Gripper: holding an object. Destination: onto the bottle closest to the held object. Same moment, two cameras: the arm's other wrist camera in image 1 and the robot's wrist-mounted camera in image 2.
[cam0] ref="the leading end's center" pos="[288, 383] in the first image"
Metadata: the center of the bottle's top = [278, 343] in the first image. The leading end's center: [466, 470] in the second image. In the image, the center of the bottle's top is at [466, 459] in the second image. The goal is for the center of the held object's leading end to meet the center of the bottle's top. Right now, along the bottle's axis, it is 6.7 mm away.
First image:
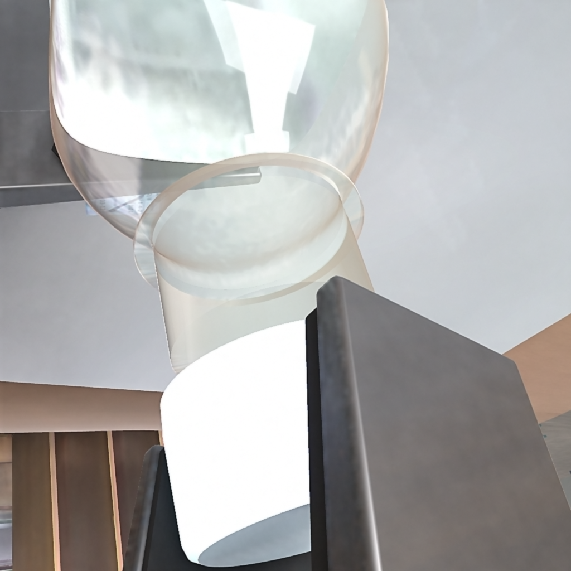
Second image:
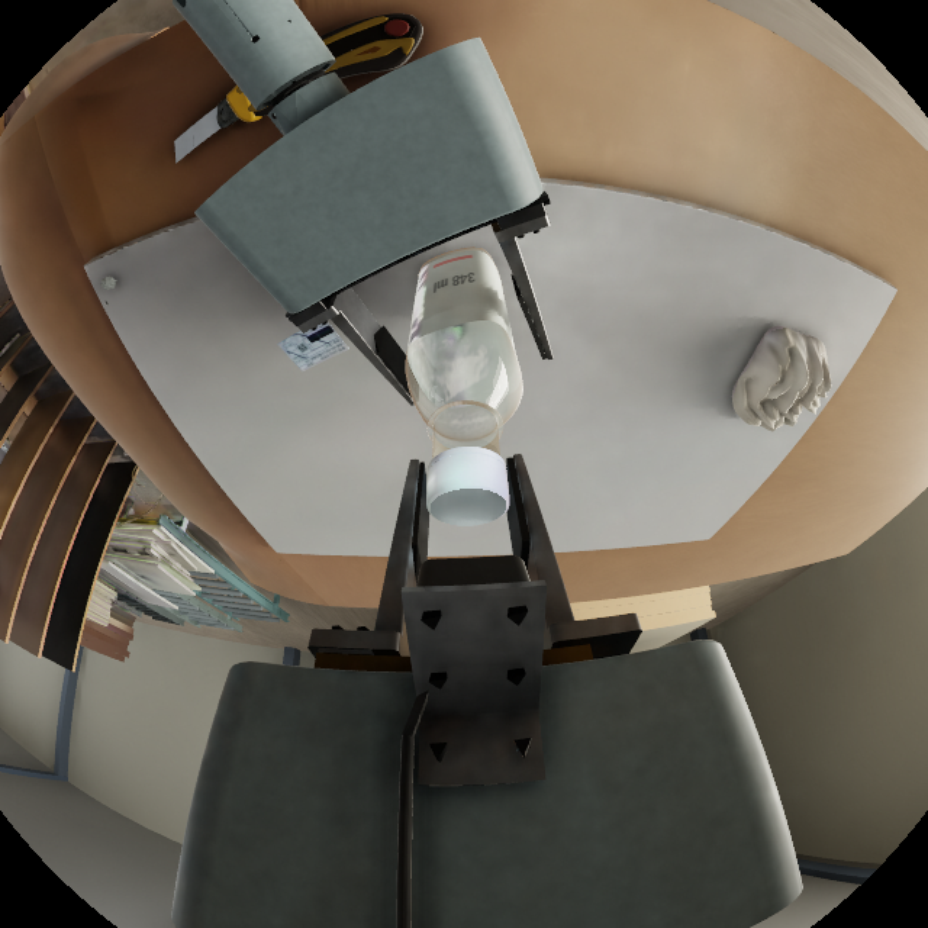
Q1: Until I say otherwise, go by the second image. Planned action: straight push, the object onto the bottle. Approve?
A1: Yes. It's lined up and straight, so slide it straight on.
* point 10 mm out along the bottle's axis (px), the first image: [294, 404]
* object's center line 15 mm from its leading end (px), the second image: [468, 498]
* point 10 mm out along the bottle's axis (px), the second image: [467, 476]
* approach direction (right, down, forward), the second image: [-0.02, -0.80, 0.60]
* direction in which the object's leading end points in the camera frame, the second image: [-0.03, -0.81, 0.58]
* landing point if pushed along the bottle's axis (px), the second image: [466, 459]
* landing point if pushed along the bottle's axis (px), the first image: [277, 343]
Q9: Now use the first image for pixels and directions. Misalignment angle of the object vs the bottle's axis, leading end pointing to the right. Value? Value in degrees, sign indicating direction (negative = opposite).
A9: -1
